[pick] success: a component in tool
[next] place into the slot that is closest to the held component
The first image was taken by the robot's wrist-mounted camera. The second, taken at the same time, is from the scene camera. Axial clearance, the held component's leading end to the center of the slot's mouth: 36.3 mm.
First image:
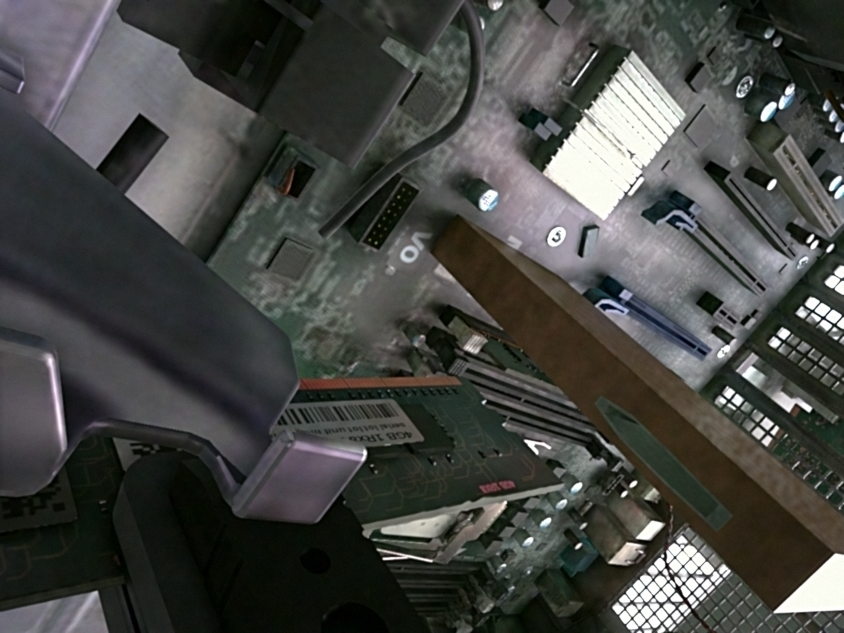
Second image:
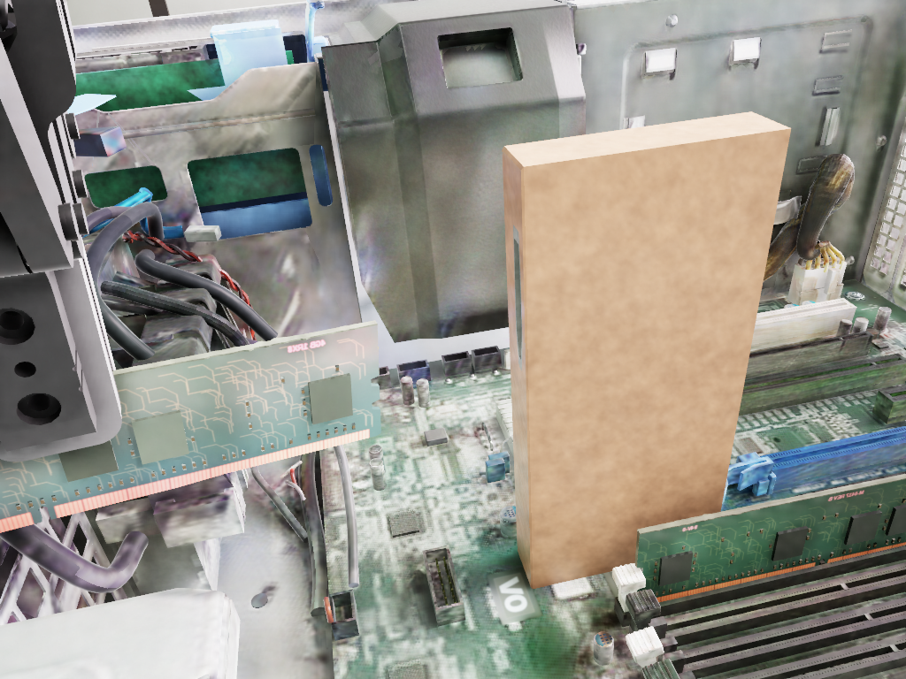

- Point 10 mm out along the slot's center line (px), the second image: (478, 309)
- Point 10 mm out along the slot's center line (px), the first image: (634, 448)
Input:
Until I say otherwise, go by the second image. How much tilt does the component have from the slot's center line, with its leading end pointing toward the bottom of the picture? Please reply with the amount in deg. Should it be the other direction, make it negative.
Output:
-2
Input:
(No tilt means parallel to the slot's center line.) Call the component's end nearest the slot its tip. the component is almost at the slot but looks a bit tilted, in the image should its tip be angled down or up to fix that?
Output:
its tip should be angled down.
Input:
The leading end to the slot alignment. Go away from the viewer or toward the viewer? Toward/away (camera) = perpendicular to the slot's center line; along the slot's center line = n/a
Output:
Away
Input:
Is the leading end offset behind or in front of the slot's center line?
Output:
In front
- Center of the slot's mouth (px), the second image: (518, 302)
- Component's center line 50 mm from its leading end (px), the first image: (280, 453)
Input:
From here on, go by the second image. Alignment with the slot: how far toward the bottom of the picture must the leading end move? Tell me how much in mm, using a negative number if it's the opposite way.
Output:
-12
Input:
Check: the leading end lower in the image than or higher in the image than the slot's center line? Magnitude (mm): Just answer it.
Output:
Lower, 12 mm
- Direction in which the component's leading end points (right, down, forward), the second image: [0.91, -0.19, 0.37]
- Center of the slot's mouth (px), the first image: (655, 456)
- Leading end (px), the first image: (509, 428)
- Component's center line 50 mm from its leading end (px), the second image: (146, 432)
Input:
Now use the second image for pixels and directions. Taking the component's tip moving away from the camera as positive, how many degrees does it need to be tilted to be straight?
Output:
-14°
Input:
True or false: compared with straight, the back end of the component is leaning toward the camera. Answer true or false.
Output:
true
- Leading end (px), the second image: (378, 380)
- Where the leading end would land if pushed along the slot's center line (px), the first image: (602, 456)
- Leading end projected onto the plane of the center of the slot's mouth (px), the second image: (529, 353)
